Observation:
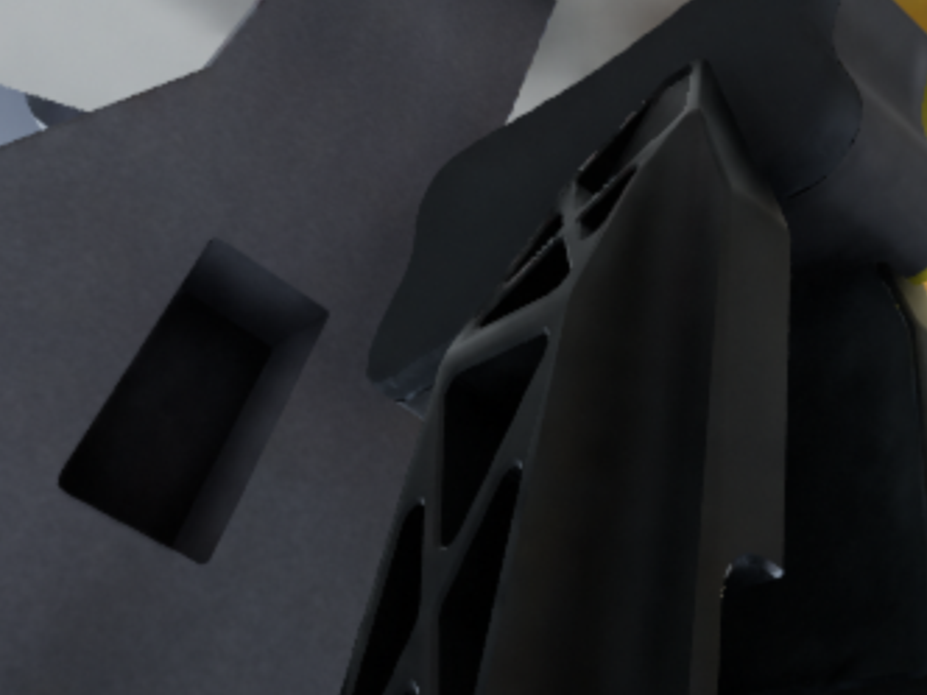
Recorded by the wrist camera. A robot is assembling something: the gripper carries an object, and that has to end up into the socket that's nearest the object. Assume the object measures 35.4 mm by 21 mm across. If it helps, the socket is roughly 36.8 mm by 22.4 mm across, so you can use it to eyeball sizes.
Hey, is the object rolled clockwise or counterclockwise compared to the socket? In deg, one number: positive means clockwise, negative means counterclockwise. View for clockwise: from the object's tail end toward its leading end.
-1.5
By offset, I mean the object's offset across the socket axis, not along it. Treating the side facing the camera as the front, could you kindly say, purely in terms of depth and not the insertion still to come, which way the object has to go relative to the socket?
Toward the front
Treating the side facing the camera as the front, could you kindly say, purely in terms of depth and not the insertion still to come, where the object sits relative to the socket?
Behind it
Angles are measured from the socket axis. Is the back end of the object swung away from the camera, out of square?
Yes
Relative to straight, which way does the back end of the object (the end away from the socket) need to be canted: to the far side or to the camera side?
Camera side
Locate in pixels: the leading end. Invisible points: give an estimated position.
(449, 312)
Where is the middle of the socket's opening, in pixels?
(207, 387)
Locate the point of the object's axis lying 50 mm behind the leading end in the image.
(740, 145)
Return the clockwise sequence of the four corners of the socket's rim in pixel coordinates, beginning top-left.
(212, 233), (334, 312), (204, 570), (52, 484)
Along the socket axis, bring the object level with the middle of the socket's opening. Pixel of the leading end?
(339, 372)
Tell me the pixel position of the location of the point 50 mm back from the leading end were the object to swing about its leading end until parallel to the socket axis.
(697, 176)
